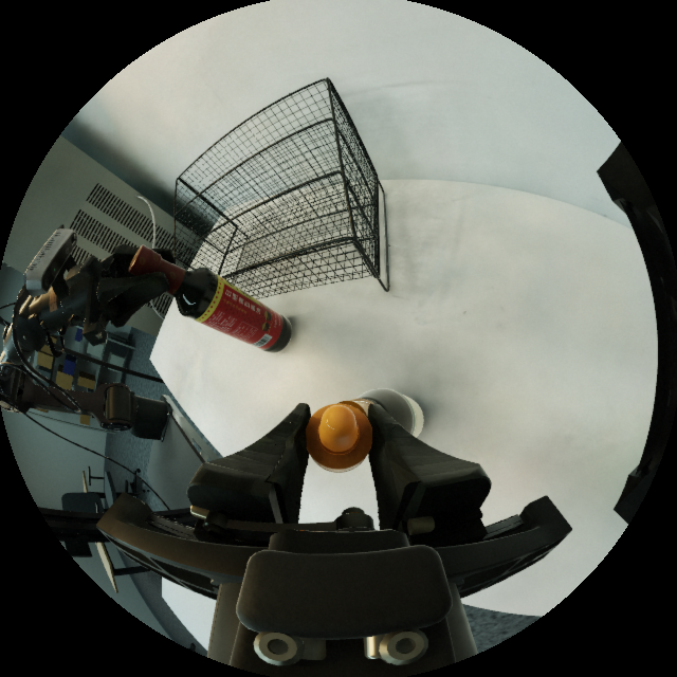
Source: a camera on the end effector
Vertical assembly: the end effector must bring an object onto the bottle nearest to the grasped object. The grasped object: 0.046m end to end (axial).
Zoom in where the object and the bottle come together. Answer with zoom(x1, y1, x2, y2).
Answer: zoom(210, 360, 410, 560)
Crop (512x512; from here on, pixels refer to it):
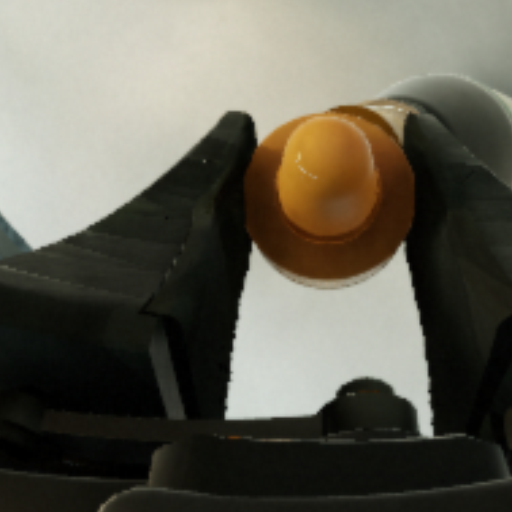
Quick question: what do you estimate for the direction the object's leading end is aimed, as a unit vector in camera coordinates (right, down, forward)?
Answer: [0.00, 0.58, 0.82]
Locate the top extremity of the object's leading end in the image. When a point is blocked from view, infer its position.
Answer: [320, 139]
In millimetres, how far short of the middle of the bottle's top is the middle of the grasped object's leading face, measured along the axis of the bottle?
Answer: 11.6 mm
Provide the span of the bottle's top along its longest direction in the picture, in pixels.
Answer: 115
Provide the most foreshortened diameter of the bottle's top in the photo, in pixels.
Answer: 107
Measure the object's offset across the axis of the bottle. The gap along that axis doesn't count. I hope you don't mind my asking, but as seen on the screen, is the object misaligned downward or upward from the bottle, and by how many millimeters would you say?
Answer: Downward, 10.1 mm
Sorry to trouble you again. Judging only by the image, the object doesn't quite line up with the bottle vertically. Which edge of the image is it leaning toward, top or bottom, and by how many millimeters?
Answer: Bottom, 10.1 mm
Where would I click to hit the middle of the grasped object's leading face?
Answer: [328, 212]
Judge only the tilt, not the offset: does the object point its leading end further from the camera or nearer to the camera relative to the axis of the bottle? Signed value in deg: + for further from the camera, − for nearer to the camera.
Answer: 27
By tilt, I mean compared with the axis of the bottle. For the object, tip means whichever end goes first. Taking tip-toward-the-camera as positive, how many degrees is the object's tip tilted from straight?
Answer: -27 degrees
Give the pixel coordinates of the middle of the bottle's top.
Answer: [347, 162]
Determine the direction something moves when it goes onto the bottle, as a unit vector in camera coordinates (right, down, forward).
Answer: [0.43, 0.31, 0.85]
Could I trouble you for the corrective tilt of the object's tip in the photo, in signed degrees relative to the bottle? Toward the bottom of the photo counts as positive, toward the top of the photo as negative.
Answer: -13°
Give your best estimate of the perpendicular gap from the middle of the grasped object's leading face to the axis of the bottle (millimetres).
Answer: 10.1
